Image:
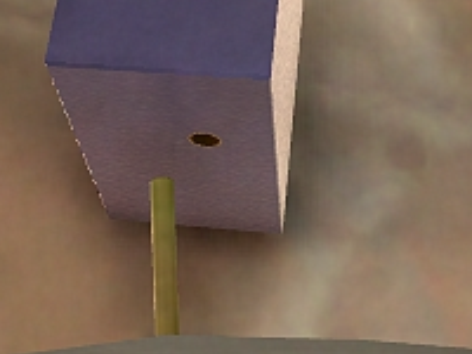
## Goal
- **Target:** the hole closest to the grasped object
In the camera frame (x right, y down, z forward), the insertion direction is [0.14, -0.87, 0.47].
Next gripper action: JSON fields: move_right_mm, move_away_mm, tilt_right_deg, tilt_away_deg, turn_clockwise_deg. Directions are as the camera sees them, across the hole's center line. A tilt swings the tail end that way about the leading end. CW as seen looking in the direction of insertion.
{"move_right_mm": 5.9, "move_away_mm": -5.2, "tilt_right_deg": -9, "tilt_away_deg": 0, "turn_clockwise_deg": 0}
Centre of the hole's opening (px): x=204, y=140
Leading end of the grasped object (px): x=162, y=181
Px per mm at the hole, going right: 6.2
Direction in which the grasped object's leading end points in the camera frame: [-0.01, -0.88, 0.47]

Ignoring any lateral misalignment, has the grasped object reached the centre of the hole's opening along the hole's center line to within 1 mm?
No
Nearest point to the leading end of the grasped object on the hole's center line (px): x=200, y=174
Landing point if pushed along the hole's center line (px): x=166, y=148
